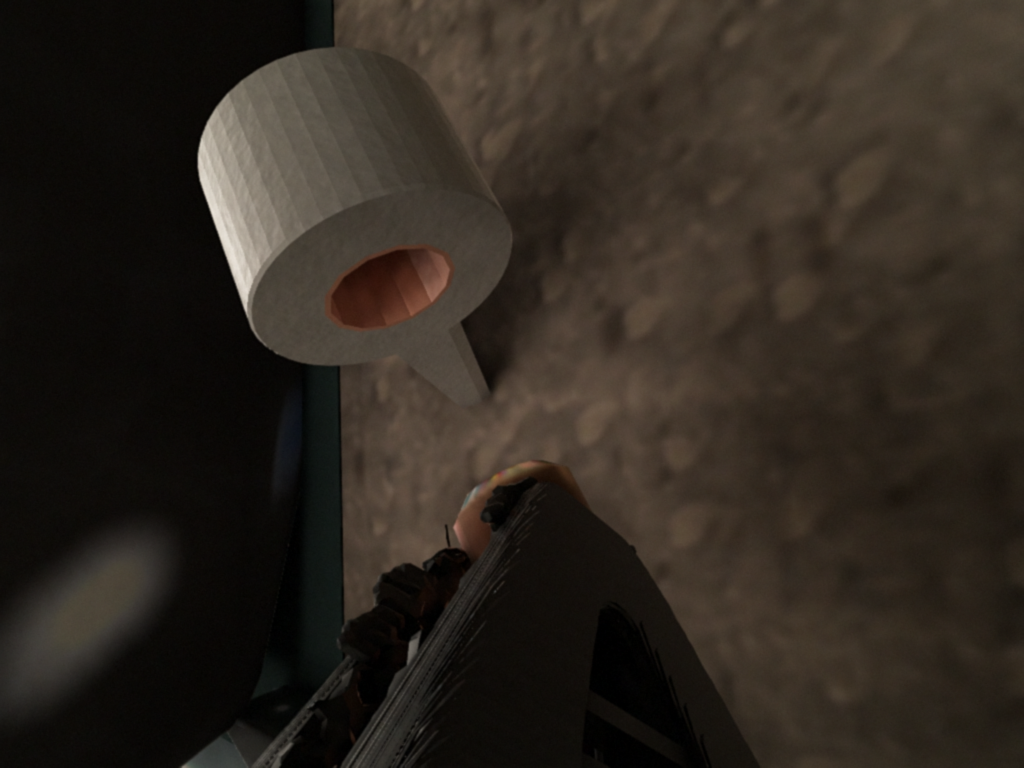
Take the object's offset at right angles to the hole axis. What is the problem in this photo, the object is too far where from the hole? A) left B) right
B
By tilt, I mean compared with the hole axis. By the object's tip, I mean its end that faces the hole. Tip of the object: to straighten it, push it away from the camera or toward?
Toward
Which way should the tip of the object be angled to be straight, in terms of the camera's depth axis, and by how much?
Toward the camera, 5°
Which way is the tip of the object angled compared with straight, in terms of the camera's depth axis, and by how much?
Away from the camera, 5°
